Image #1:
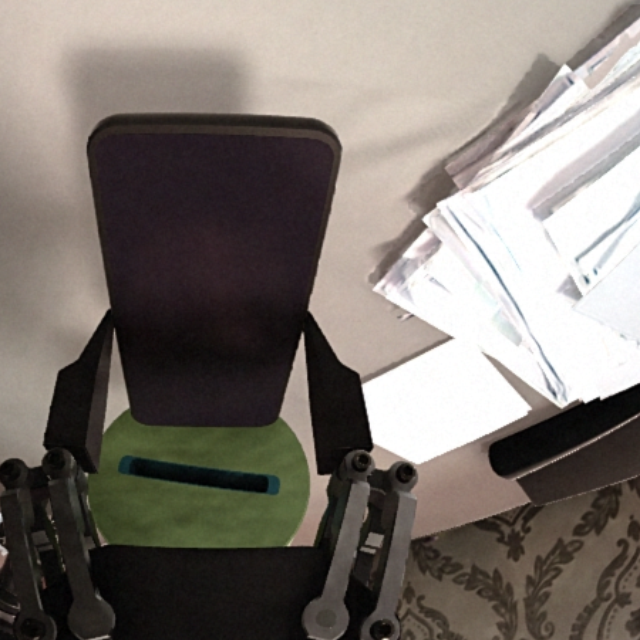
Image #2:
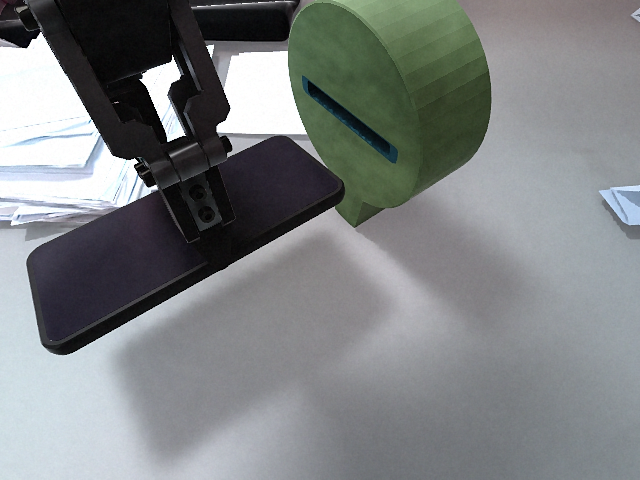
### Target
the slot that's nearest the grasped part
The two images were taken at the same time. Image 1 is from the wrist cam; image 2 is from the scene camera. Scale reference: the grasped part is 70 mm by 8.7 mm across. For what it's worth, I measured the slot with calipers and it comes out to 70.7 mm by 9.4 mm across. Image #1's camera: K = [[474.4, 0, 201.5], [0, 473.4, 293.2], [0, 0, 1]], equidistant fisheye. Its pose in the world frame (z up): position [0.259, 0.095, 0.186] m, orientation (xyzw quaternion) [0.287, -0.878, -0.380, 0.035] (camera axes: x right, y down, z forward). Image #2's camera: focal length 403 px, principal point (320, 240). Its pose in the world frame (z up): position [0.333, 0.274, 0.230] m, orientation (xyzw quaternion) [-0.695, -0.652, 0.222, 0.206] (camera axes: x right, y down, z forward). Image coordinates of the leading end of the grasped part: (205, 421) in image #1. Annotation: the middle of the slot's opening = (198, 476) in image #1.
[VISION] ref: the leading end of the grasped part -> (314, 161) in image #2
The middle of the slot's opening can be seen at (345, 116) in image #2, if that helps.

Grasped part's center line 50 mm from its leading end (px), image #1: (207, 359)
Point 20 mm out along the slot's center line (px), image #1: (197, 459)
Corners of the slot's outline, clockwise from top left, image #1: (131, 457), (269, 476), (267, 492), (127, 473)
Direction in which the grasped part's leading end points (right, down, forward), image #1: [-0.01, 0.71, 0.70]
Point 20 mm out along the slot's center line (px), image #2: (315, 132)
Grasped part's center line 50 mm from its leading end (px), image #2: (236, 201)
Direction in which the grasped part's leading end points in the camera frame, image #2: [0.82, -0.48, 0.31]
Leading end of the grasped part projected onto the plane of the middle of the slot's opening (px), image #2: (344, 145)
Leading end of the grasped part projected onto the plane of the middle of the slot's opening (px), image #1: (205, 441)
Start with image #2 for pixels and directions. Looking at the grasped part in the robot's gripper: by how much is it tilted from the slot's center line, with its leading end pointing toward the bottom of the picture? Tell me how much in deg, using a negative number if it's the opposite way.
1
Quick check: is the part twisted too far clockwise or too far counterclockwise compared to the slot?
counterclockwise
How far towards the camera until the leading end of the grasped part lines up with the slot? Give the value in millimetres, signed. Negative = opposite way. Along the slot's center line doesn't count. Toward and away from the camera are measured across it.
15.2
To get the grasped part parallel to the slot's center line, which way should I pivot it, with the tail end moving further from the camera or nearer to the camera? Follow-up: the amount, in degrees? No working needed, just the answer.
Nearer, 1°
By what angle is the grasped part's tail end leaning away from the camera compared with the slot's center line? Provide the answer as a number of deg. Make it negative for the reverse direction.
1
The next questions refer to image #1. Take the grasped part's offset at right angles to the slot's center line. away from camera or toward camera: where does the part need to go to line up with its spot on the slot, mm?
toward camera, 19.9 mm
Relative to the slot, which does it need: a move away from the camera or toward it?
toward
